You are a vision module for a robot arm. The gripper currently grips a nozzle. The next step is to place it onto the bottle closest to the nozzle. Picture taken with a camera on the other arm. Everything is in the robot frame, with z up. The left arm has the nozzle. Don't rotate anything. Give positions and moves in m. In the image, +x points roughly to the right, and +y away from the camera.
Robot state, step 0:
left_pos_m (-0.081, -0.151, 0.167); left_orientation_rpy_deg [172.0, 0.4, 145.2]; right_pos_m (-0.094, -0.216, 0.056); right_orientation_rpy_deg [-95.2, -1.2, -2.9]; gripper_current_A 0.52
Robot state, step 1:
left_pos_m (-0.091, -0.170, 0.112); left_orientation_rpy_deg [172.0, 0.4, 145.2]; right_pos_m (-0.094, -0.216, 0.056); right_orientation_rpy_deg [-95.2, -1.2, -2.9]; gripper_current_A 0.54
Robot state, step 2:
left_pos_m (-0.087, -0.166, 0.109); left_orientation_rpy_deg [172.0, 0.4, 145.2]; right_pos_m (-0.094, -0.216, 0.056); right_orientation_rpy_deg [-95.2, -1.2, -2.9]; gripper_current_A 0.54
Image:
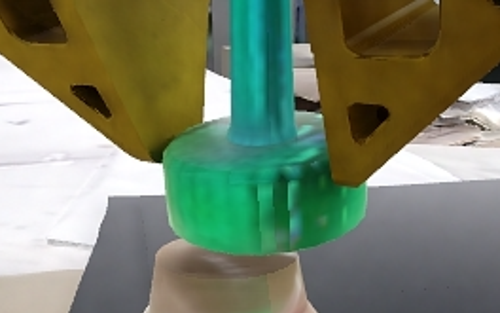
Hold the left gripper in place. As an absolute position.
(-0.087, -0.166, 0.109)
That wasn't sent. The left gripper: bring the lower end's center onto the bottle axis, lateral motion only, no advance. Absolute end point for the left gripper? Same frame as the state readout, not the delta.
(-0.094, -0.164, 0.109)
